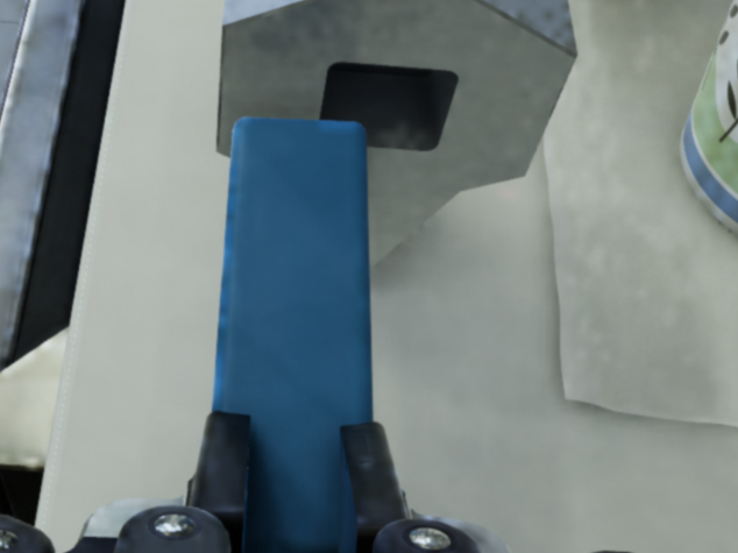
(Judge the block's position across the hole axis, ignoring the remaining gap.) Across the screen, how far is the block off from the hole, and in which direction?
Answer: 16.8 mm to the left
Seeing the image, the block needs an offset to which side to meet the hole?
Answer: The right
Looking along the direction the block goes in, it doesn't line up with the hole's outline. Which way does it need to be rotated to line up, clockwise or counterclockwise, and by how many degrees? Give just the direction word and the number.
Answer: clockwise 3
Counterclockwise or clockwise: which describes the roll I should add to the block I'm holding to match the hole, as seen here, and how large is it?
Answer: Clockwise, 3°.
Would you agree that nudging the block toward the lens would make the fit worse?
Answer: Yes
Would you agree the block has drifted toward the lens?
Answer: Yes
